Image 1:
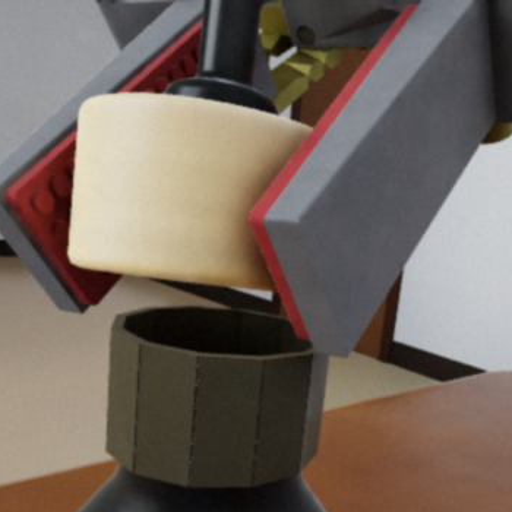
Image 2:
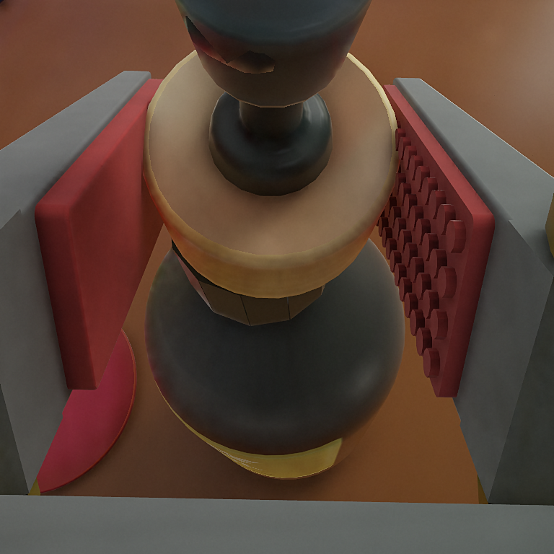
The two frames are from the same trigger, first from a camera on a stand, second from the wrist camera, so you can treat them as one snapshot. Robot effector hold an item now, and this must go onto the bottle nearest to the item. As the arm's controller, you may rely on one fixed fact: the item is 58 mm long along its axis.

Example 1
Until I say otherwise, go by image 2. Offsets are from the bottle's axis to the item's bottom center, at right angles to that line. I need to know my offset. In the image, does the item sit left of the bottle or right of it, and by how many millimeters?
Right of it, 3.9 mm

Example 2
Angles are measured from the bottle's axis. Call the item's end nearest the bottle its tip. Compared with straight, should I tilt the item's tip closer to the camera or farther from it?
Closer to the camera.

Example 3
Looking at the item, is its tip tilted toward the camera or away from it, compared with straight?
away

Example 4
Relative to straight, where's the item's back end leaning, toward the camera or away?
It's leaning toward the camera.

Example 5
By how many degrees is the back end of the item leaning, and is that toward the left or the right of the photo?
3°, toward the right.

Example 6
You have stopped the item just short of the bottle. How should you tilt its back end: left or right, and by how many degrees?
Left, 3°
